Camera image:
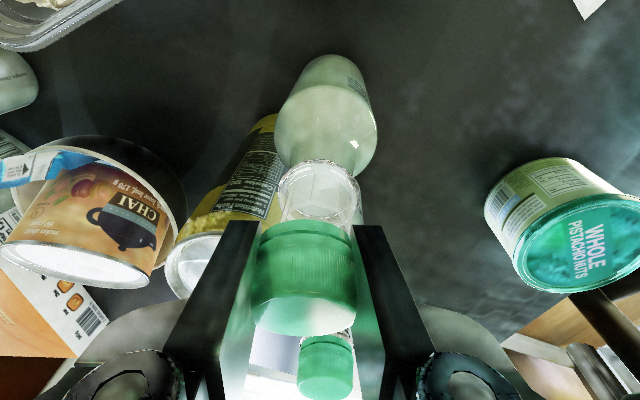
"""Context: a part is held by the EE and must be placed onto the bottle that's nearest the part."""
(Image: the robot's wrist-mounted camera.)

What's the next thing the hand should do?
Tilt the part's back end 5.0 deg left and 12.8 deg to the near side, pivoting on its leading end. Shift the part 2 mm right. Then guide it straight on.
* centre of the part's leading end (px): [305, 248]
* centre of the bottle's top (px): [314, 230]
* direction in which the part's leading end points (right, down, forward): [0.00, -0.73, 0.68]
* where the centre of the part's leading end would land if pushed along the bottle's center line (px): [308, 231]
